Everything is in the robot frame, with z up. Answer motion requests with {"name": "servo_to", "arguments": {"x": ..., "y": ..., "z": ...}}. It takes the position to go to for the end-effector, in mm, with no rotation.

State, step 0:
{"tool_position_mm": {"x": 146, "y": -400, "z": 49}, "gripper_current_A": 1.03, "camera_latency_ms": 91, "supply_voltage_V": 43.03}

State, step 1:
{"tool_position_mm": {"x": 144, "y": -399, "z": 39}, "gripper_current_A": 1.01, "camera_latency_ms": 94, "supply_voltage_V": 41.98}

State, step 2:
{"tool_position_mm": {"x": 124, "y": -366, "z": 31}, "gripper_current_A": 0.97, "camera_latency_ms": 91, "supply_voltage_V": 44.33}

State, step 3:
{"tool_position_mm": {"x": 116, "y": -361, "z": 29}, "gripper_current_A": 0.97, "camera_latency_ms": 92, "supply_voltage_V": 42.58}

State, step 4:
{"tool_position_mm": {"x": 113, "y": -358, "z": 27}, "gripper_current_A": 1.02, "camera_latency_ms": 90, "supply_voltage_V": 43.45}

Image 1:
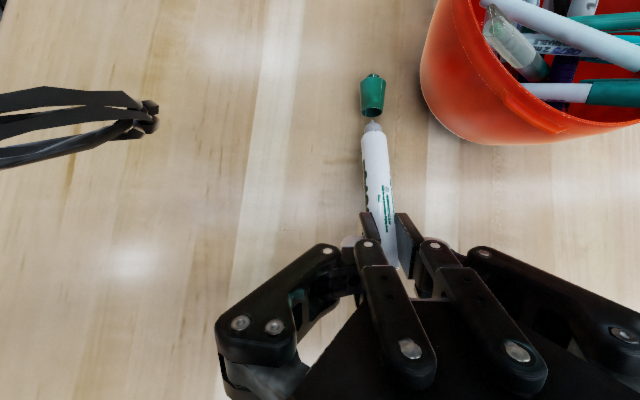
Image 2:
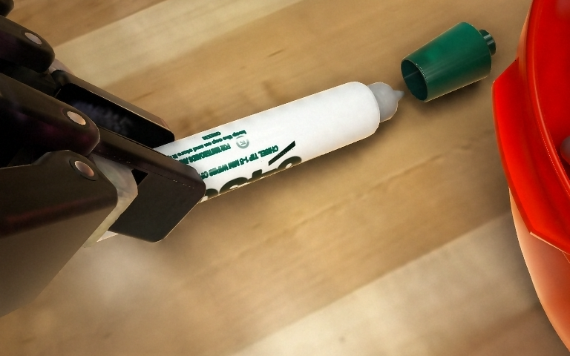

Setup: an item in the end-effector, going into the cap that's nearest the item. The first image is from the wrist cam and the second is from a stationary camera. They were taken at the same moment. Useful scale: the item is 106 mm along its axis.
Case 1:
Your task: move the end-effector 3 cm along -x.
{"name": "servo_to", "arguments": {"x": 83, "y": -358, "z": 27}}
